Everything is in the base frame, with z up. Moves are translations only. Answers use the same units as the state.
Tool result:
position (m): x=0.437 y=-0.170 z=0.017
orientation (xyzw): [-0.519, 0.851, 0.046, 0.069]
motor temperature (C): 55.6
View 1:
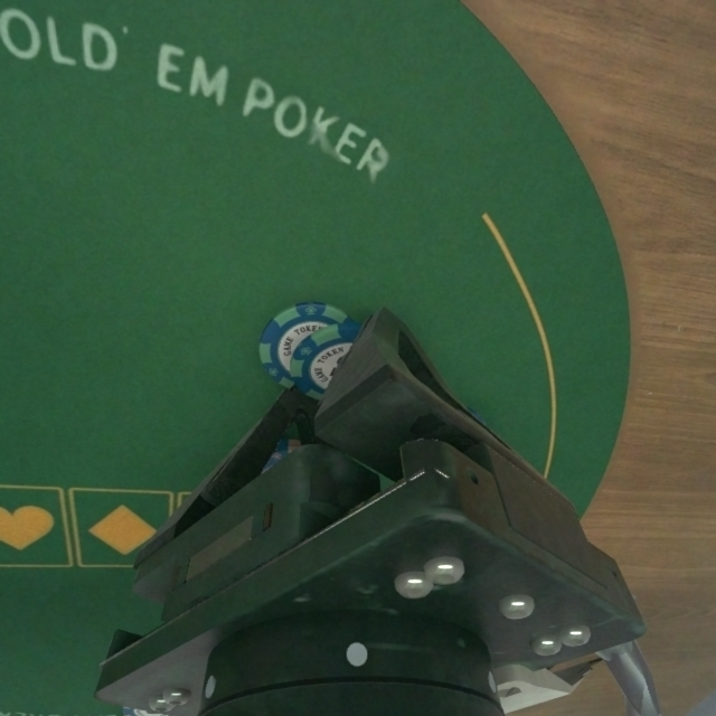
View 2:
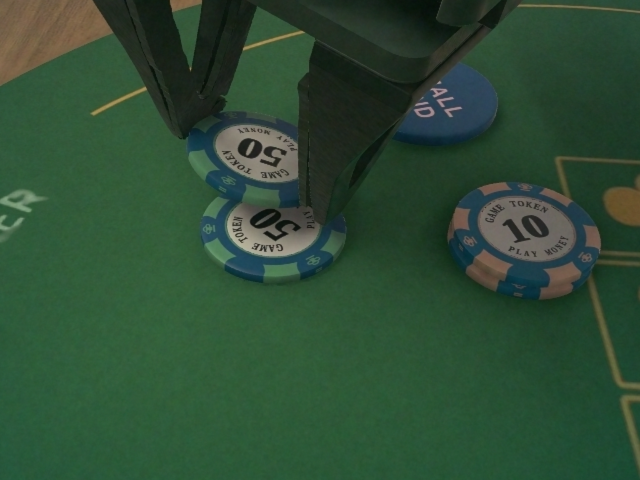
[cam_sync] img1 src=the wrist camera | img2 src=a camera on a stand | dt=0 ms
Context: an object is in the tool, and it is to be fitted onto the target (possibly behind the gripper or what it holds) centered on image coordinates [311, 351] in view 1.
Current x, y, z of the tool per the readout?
x=0.437 y=-0.170 z=0.017
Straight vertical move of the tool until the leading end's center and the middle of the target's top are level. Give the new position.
x=0.437 y=-0.170 z=0.004
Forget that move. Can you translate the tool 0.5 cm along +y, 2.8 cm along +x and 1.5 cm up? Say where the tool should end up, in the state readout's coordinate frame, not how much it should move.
x=0.465 y=-0.165 z=0.032
